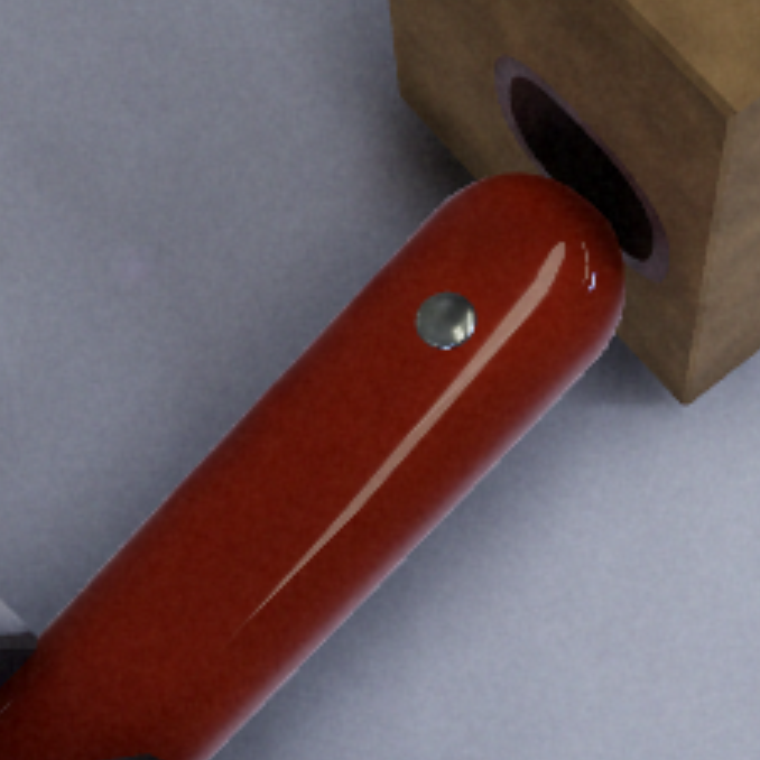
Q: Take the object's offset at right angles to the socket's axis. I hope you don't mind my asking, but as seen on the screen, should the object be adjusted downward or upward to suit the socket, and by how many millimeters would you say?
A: Upward, 3.1 mm
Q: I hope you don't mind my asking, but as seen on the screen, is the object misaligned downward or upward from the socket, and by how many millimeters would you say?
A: Downward, 3.1 mm
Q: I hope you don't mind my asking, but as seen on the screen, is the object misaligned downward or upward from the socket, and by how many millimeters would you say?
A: Downward, 3.1 mm
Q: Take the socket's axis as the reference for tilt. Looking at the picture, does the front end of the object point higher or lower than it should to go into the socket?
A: higher
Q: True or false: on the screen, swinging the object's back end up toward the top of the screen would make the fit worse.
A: False
